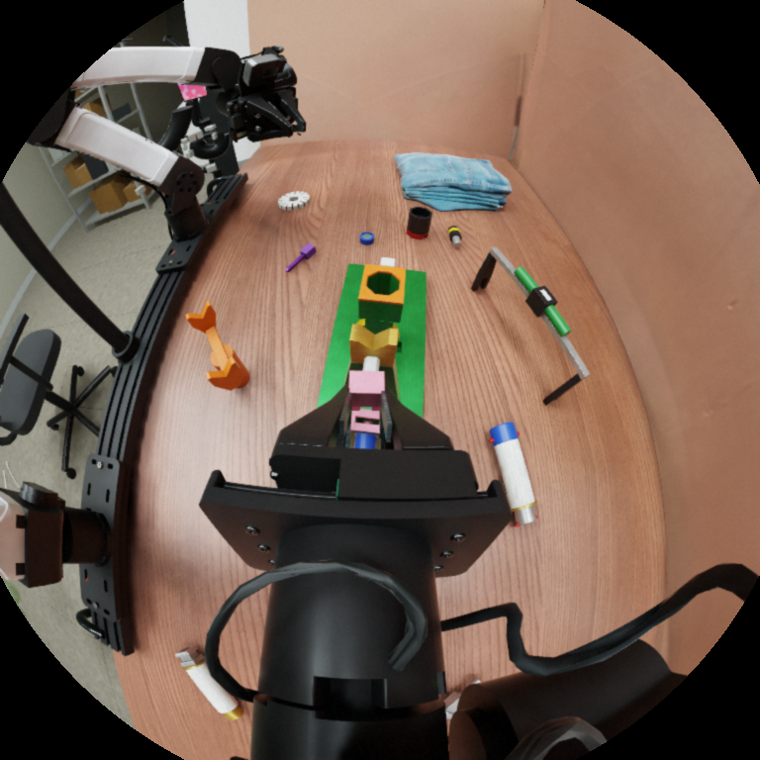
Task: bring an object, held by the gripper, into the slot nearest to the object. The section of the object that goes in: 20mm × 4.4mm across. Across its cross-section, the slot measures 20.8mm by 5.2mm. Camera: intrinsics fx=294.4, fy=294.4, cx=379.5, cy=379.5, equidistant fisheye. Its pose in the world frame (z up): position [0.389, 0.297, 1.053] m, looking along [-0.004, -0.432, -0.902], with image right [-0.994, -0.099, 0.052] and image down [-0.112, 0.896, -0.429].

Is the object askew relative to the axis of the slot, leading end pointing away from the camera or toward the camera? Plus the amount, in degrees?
Toward, 0.1°

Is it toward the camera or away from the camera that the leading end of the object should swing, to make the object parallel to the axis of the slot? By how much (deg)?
Away, 0.1°

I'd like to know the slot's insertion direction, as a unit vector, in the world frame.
[0.00, 0.00, -1.00]

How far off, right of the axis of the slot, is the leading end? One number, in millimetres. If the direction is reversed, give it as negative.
-1.7

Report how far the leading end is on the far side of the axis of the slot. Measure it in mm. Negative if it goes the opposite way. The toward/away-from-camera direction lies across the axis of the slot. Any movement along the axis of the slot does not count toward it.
-6.8

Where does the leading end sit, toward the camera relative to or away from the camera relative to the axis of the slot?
Toward

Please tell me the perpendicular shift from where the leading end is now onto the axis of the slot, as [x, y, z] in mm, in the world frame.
[-1.1, -6.9, 0.0]
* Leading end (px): (365, 409)
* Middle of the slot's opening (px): (367, 420)
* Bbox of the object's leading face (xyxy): [351, 406, 379, 411]
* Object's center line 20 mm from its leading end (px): (366, 398)
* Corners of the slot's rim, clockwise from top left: (356, 416), (380, 418), (379, 425), (355, 422)
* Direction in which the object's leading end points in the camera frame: [-0.06, 0.43, 0.90]
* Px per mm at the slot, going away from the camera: 1.1

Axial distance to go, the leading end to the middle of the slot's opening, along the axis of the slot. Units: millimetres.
Can't tell exactly at this size: roughly 30 to 56 mm. A closer look would settle it.
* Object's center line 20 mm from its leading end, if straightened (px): (366, 398)
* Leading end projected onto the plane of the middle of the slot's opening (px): (365, 428)
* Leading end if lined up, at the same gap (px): (368, 400)
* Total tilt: 0.2°
